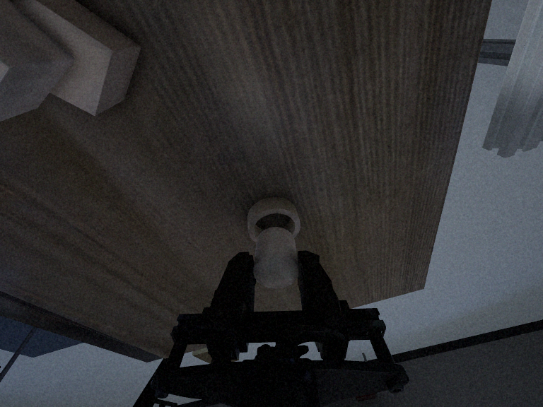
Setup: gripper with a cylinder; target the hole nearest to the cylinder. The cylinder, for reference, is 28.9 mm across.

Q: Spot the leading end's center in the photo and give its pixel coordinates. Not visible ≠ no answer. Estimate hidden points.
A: (275, 243)
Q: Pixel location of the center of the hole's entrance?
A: (274, 229)
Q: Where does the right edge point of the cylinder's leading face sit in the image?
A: (294, 240)
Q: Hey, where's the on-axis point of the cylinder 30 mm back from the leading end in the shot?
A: (276, 272)
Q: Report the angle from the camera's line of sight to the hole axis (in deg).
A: 46°
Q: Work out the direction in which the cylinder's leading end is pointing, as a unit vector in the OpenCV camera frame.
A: [0.01, -0.45, 0.89]
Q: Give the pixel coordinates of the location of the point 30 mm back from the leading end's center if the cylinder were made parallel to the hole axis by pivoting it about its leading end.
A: (281, 278)
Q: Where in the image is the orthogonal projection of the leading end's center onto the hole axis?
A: (276, 238)
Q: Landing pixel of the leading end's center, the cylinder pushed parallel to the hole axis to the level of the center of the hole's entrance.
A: (274, 233)
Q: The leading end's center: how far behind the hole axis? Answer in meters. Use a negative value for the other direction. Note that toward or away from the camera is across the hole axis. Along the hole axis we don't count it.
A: 0.0045
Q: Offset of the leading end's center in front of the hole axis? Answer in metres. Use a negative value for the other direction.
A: -0.0045
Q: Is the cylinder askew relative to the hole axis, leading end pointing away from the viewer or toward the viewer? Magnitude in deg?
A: away, 13°
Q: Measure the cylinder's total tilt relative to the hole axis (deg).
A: 14°
